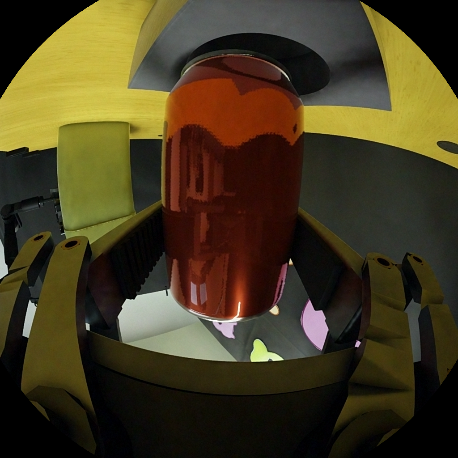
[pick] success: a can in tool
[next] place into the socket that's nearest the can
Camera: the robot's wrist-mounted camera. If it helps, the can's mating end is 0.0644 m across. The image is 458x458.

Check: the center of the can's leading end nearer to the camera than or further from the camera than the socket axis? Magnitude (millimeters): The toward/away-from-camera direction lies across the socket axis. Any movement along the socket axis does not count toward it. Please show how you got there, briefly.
Leading end at [236, 79], socket at [258, 73]
Gap along the axis ≈ 3.0 mm
Pushed straight in, it lands at [236, 74]
Its miss has a component of 2.4 px further from the camera
Scale that way ≈ 0.83 px/mm
Offset = 2.4 / 0.83 = 2.9 mm
Final answer: 2.9 mm further
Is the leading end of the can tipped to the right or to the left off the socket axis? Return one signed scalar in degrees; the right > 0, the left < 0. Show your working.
Leading end at [236, 79]
50 mm back along its center line: [231, 175]
If it were straight, that would be at [229, 174]
The difference has a component of 2.2 px to the right
At about 2.08 px/mm, that's 2.2 / 2.08 = 1.1 mm
Its back end leans asin(1.1 / 50) = 1° that way, so its leading end points to the left
Final answer: -1
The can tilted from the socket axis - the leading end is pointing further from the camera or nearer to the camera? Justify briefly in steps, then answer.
If it were straight, the can would be seen about 65° from end-on
It's seen about 61° from end-on
Its back end leans 65 - 61 = 4° nearer to the camera, so its leading end points further from the camera
Final answer: further
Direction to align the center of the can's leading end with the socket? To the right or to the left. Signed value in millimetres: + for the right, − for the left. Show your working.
Leading end at [236, 79], socket at [258, 73]
Gap along the axis ≈ 3.0 mm
Pushed straight in, it lands at [236, 74]
Its miss has a component of 21.9 px to the left
Scale that way ≈ 2.08 px/mm
Offset = 21.9 / 2.08 = 10.5 mm
Final answer: +10.5
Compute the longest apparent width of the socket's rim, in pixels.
144
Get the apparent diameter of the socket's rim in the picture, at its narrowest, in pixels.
63
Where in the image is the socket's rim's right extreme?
[324, 87]
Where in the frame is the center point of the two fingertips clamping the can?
[229, 213]
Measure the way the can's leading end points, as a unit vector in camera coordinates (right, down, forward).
[0.05, -0.95, -0.31]
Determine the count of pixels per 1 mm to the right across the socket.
2.1
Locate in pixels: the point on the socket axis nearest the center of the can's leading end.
[258, 78]
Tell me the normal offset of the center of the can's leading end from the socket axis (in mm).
10.9
